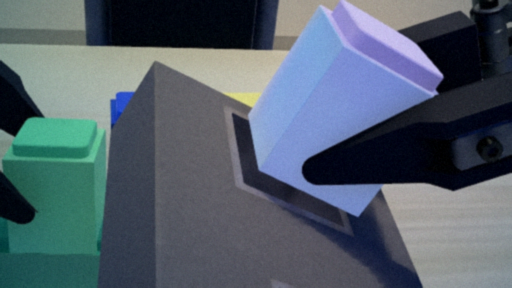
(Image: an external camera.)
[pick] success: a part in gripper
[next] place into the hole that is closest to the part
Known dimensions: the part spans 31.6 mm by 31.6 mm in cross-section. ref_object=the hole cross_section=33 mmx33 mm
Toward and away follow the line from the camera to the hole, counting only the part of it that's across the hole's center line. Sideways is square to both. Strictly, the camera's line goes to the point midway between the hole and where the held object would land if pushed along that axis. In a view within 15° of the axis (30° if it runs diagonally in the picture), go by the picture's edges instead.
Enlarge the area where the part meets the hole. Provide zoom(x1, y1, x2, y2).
zoom(160, 0, 440, 280)
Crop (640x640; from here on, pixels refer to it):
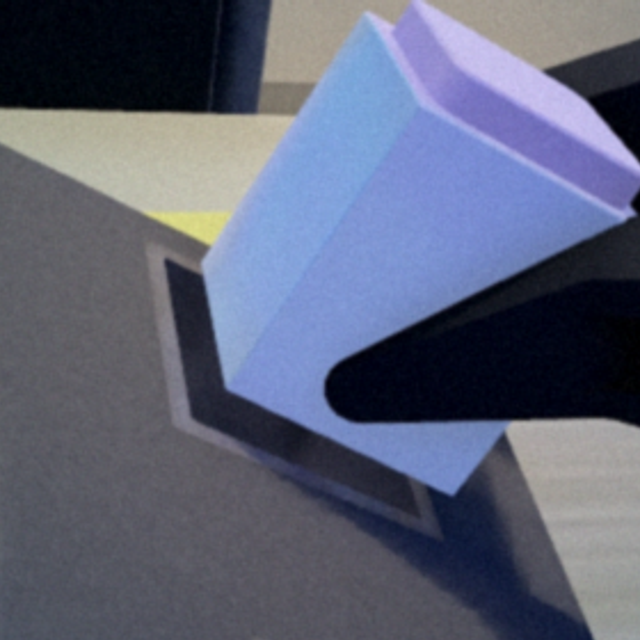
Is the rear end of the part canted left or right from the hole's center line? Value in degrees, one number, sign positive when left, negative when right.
4
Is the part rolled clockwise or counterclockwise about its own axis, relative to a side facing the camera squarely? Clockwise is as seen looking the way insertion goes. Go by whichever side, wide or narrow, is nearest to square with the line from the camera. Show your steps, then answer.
Across its leading end, its midline runs from (211, 321) to (424, 425)
Square to the camera, that would run from (216, 300) to (426, 450)
So it's rolled about 25° counterclockwise
Answer: Counterclockwise
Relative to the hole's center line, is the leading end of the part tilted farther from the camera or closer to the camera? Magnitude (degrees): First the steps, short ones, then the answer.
If it were straight, the part would be seen about 65° from end-on
It's seen about 69° from end-on
Its rear end leans 69 - 65 = 4° farther from the camera, so its leading end points closer to the camera
Answer: 4 degrees closer
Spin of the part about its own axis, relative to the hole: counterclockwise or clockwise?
Clockwise
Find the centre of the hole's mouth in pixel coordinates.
(288, 383)
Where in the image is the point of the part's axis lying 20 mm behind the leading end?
(412, 245)
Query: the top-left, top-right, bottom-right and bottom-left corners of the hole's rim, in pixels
(163, 256), (366, 354), (422, 519), (191, 419)
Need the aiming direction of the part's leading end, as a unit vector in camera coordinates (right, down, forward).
[-0.52, 0.77, 0.37]
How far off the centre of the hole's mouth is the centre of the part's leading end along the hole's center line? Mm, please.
3.6 mm
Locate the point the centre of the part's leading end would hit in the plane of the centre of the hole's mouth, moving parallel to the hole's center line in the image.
(304, 395)
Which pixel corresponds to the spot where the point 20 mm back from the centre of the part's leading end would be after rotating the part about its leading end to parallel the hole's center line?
(419, 254)
